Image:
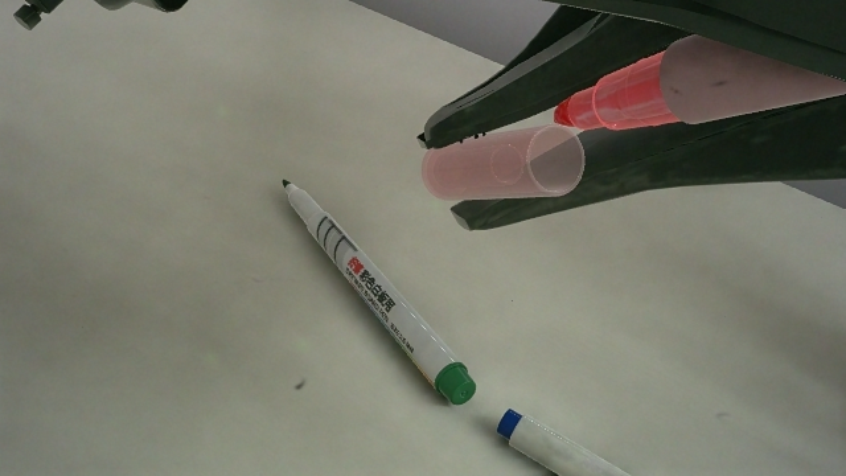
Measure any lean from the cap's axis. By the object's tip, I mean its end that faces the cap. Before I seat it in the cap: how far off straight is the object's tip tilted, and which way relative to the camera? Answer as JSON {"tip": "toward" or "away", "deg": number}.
{"tip": "toward", "deg": 5}

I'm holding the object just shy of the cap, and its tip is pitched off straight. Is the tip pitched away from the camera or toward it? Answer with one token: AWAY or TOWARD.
TOWARD

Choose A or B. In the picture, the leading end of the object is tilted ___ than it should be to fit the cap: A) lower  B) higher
A

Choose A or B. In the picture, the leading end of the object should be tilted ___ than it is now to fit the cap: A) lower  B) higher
B

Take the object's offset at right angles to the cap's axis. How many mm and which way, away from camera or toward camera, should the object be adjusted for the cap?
2.7 mm away from the camera.

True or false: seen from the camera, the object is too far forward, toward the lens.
True

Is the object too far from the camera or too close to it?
Too close to the camera, by 2.7 mm.

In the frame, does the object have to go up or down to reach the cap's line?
It has to go down in the frame.

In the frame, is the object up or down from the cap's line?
It's up from the line in the frame.

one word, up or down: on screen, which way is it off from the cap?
up
